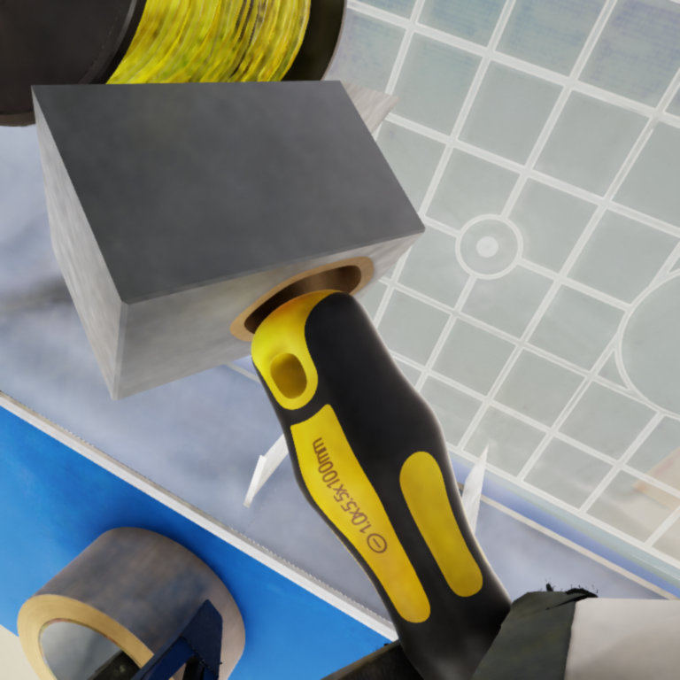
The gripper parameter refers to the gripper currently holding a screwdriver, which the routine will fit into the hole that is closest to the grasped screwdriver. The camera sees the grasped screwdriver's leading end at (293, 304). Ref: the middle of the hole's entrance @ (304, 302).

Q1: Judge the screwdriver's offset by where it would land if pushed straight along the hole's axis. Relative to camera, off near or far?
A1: Near

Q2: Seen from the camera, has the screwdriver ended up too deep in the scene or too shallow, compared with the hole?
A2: Too shallow
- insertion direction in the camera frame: [-0.45, -0.87, 0.20]
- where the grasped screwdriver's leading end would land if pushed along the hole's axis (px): (291, 300)
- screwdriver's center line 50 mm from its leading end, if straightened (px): (416, 550)
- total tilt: 0 degrees
